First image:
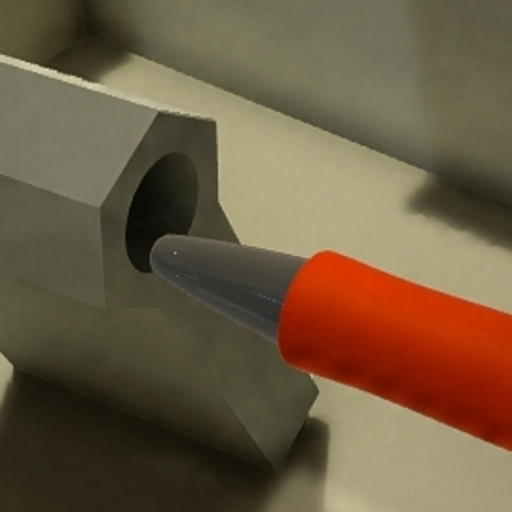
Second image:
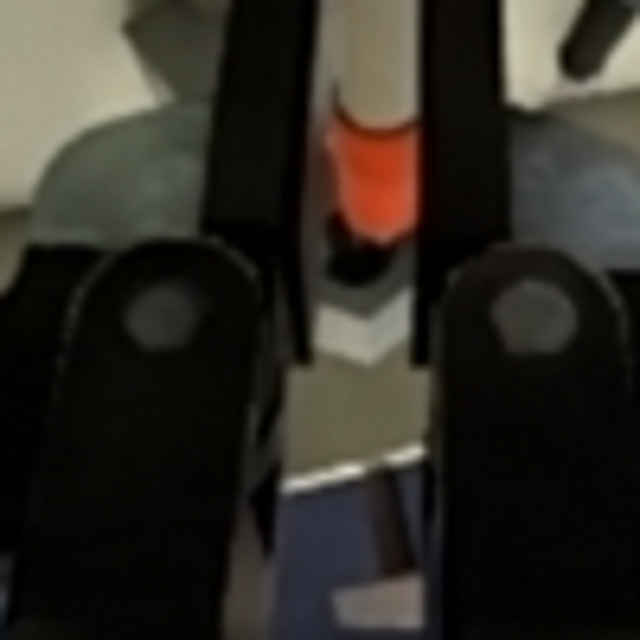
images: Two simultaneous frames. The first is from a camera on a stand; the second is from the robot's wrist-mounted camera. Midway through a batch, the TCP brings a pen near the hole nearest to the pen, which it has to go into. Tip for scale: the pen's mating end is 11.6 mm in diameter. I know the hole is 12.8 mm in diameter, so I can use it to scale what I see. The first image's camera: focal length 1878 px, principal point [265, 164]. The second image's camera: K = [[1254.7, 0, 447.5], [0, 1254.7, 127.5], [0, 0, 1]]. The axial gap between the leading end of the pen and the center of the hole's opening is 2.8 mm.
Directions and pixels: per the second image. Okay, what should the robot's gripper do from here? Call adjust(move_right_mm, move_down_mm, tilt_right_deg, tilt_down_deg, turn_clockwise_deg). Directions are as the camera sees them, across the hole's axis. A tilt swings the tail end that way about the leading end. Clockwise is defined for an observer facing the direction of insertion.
adjust(-4.2, 2.2, 0, 1, 0)
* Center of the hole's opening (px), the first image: [162, 212]
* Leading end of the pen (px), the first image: [159, 252]
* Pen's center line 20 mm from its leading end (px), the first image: [332, 316]
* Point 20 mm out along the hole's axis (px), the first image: [332, 270]
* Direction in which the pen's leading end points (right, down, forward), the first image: [-0.84, -0.28, 0.46]
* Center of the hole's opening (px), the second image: [354, 246]
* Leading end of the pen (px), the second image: [382, 228]
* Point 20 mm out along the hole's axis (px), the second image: [351, 211]
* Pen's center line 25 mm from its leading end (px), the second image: [382, 177]
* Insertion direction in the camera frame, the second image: [-0.05, 0.33, 0.94]
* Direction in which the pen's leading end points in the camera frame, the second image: [-0.05, 0.34, 0.94]
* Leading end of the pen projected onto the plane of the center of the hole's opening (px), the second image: [382, 233]
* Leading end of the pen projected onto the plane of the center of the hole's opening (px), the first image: [136, 244]
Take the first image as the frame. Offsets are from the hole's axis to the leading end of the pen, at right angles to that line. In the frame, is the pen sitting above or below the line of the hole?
Below
